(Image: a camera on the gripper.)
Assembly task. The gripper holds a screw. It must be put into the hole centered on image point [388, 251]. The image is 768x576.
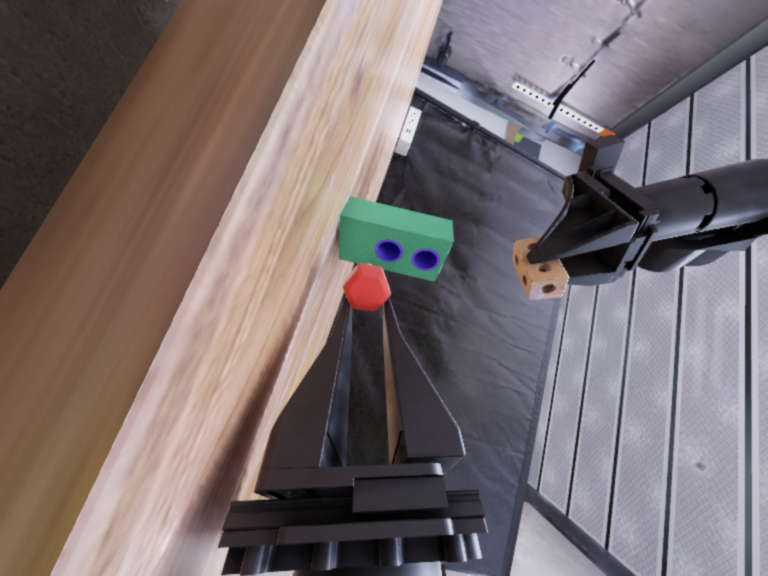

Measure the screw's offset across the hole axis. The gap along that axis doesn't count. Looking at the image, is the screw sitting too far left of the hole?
Yes

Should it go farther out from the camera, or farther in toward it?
Farther in toward the camera, 3.7 mm.

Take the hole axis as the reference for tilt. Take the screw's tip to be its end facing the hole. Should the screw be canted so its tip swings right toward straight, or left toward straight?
Right

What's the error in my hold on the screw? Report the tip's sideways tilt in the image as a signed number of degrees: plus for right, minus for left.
-7°

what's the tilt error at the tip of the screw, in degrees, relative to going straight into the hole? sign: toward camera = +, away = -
-27°

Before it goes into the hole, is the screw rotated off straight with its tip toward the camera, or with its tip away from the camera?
It's rotated with its tip away from the camera.

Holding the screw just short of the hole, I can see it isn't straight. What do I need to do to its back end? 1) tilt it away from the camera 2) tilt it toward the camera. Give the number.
1
